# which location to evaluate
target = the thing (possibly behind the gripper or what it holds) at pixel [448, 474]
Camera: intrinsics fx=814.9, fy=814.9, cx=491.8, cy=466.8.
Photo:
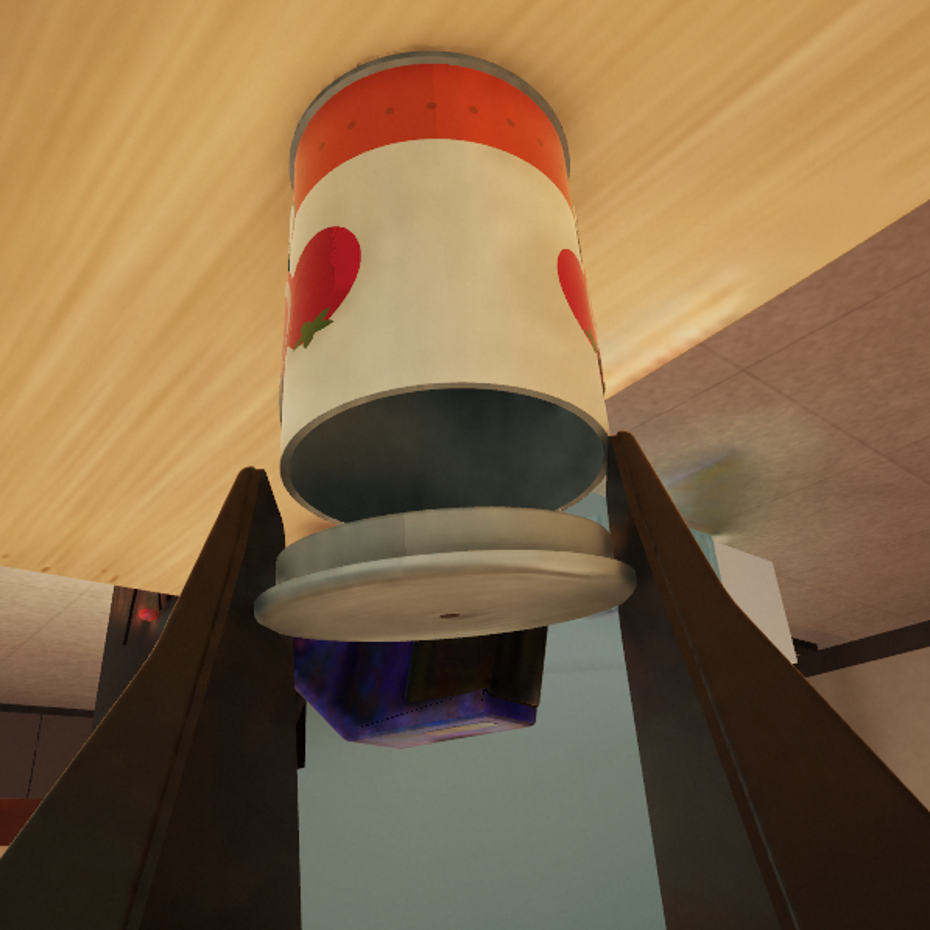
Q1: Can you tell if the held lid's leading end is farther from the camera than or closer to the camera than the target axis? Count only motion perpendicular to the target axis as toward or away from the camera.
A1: Closer

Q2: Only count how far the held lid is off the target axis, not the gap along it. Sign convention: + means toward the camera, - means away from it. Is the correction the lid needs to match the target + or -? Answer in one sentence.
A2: The correction is -.

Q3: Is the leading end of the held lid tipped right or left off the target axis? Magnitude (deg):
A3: Left, 1°

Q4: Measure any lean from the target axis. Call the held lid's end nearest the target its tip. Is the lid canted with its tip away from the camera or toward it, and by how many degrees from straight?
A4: Tip toward the camera, 8°

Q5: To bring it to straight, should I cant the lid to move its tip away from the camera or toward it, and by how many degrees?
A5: Tip away from the camera, 8°

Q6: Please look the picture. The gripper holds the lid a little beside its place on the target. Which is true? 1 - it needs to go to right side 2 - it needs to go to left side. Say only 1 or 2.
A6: 1

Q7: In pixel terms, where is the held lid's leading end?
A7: (446, 555)

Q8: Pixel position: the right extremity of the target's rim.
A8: (603, 465)

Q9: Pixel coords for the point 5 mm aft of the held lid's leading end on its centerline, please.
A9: (448, 594)

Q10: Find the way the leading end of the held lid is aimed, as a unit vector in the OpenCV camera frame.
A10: [-0.09, -0.94, 0.33]

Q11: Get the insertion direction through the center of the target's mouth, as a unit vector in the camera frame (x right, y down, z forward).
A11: [-0.08, -0.88, 0.46]

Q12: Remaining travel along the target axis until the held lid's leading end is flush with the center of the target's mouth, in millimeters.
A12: 13 mm

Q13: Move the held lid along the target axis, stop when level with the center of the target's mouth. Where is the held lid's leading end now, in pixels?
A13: (441, 467)

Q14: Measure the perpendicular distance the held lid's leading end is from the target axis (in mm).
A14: 2 mm
